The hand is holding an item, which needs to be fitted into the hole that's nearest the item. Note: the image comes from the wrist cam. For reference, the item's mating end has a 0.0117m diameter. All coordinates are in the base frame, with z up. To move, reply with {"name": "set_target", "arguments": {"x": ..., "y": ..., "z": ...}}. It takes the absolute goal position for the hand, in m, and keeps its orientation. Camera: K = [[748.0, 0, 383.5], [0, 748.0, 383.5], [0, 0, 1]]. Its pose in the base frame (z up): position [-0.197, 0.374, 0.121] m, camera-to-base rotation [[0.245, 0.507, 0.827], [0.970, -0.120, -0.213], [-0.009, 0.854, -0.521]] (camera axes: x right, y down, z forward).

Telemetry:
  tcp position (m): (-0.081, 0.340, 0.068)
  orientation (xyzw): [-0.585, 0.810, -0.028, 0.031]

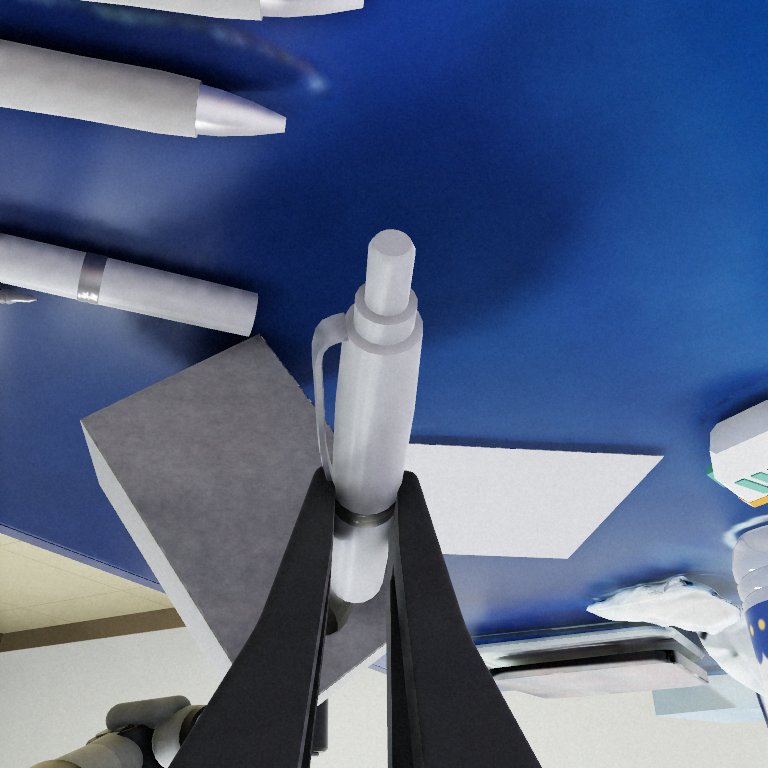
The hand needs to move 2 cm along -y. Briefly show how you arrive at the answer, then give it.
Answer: Now at (-0.081, 0.340, 0.068)
Move by (0.000, -0.020, 0.000)
x: -0.081 + 0.000 = -0.081
y: 0.340 - 0.020 = 0.320
z: 0.068 + 0.000 = 0.068
So: {"name": "set_target", "arguments": {"x": -0.081, "y": 0.320, "z": 0.068}}
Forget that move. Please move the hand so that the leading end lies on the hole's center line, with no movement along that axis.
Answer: {"name": "set_target", "arguments": {"x": -0.083, "y": 0.336, "z": 0.068}}
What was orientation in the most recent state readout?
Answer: [-0.585, 0.810, -0.028, 0.031]
